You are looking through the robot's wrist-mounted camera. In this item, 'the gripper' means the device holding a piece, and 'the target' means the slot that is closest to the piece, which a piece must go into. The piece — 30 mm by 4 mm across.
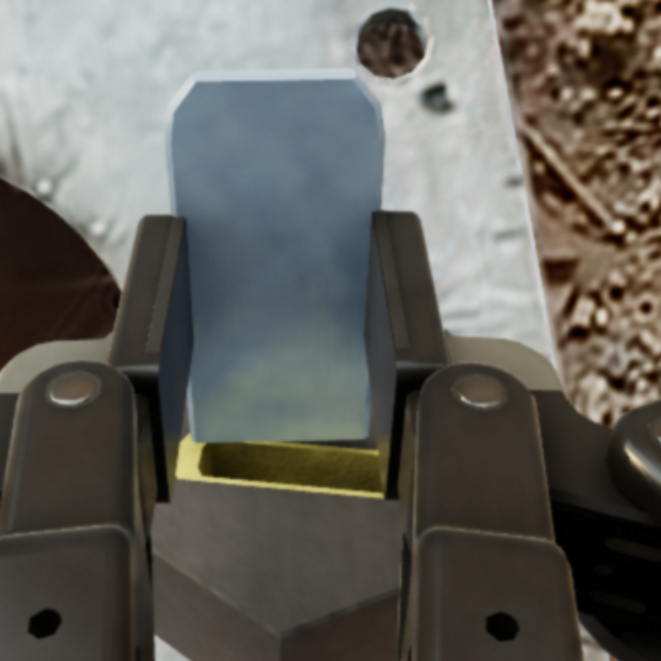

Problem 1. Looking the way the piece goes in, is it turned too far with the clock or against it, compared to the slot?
Against it
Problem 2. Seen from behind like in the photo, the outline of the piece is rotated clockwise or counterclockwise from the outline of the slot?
counterclockwise
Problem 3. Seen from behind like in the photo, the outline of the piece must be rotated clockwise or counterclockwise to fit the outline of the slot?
clockwise
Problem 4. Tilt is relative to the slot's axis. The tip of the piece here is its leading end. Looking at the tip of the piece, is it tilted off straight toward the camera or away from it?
Toward
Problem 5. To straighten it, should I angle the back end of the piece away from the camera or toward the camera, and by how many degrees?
Toward the camera, 2.5 degrees
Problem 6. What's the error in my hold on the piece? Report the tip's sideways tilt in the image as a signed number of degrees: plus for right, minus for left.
1.6°
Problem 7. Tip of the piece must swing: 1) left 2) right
1
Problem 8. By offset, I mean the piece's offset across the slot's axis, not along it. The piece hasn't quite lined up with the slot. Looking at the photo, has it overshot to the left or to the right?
It has overshot to the left.
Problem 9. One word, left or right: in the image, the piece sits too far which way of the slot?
left
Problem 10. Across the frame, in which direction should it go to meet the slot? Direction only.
right
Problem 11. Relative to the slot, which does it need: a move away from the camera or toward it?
toward
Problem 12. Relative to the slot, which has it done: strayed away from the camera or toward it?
away
